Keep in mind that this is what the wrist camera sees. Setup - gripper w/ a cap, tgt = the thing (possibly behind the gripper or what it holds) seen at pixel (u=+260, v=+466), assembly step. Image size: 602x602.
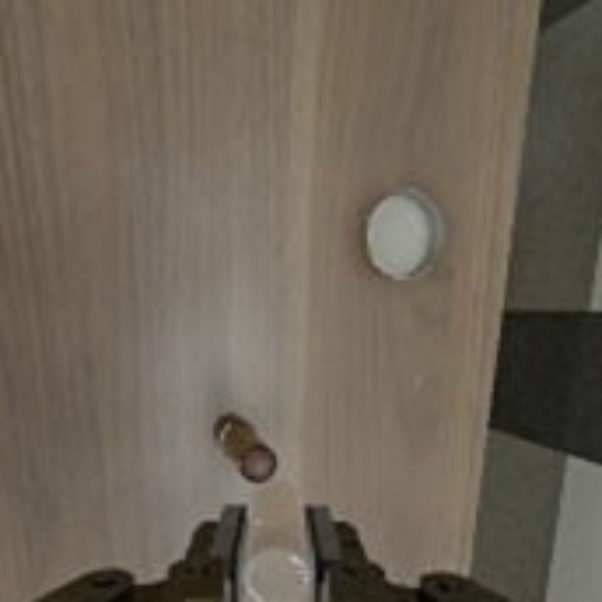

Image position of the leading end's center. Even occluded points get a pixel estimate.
(275, 503)
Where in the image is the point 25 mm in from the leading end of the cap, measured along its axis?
(275, 533)
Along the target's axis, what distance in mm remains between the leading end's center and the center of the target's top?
Can't tell exactly from this far: probably 16 to 38 mm. A closer look would settle it.
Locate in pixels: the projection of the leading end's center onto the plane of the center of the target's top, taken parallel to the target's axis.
(262, 486)
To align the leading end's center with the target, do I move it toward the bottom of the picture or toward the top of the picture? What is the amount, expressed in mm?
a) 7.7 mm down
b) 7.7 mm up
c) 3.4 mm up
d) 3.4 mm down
b
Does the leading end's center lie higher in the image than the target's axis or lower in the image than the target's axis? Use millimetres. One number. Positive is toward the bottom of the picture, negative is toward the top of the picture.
7.7
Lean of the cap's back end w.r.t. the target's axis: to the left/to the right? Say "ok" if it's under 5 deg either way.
left
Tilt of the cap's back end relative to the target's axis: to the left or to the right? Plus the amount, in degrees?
left, 15 deg
